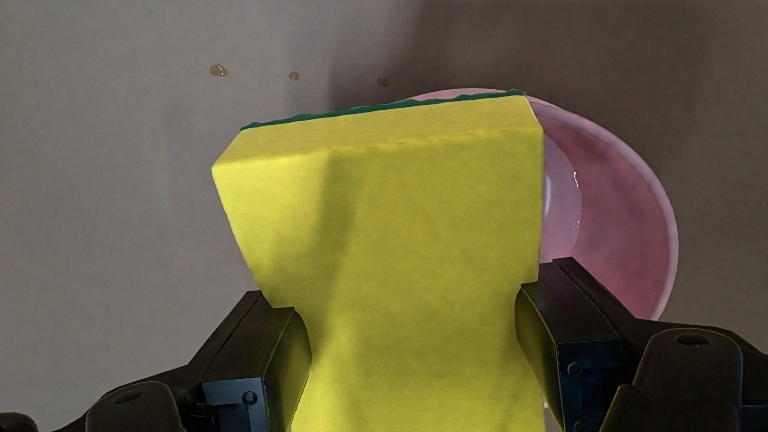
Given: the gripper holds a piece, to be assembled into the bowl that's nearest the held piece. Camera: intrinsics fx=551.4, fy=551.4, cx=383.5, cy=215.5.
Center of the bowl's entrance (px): (466, 292)
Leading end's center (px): (403, 275)
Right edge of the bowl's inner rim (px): (667, 275)
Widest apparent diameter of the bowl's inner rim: 398 px
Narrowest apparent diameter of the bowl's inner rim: 308 px
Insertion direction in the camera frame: [0.02, -0.52, 0.85]
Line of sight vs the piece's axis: 33 degrees
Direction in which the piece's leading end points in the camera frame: [0.03, -0.45, 0.89]
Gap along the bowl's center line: 19.9 mm
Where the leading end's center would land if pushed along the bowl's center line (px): (403, 237)
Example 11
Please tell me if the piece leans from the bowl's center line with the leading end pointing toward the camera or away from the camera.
Away
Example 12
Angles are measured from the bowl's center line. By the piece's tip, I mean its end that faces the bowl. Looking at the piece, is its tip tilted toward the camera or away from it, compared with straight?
away
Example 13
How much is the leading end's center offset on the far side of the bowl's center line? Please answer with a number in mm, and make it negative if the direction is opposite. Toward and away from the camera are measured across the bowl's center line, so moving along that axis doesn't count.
-24.3
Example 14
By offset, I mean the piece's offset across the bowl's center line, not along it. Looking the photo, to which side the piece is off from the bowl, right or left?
Left
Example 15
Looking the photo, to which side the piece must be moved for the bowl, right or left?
Right
